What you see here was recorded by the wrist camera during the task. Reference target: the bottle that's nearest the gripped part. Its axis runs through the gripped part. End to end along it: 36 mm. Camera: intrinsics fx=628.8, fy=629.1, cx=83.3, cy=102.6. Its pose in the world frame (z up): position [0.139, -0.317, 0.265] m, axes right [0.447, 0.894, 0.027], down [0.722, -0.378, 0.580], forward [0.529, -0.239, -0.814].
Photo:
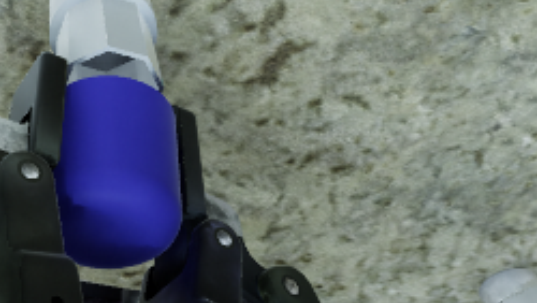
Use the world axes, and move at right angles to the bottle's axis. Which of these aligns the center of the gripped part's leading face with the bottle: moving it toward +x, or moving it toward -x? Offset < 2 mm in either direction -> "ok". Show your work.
Move to the right ≈ 1.7 mm, along [0.35, 0.94, 0.00]
Move further from the camera ≈ -1.7 mm, along [0.94, -0.35, 0.00]
x: 1.7 × 0.35 + -1.7 × 0.94 = -1.0 mm
So: ok

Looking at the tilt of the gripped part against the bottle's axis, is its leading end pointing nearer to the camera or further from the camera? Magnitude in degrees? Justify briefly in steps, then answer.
If it were straight, the gripped part would be seen about 38° from end-on
It's seen about 48° from end-on
Its tail end leans 48 - 38 = 10° further from the camera, so its leading end points nearer to the camera
So: nearer, 10°

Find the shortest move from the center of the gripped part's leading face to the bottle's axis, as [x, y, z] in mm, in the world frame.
[-1.0, 2.2, 0.0]

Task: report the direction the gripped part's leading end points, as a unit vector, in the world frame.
[-0.13, 0.14, -0.98]

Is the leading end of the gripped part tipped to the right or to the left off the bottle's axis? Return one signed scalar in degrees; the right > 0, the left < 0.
5

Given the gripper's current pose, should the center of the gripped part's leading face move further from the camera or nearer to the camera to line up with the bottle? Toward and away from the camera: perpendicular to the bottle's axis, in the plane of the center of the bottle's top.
nearer

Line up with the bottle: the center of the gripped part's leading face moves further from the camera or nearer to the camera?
nearer

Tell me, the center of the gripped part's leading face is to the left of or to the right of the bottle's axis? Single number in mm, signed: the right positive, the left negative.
-1.7
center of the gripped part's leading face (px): (107, 124)
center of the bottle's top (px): (110, 92)
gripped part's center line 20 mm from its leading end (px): (106, 184)
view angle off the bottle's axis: 35°
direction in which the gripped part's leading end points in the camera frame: [0.04, -0.71, 0.70]
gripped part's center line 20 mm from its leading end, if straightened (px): (112, 174)
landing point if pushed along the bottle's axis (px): (105, 97)
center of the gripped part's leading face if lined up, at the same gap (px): (113, 118)
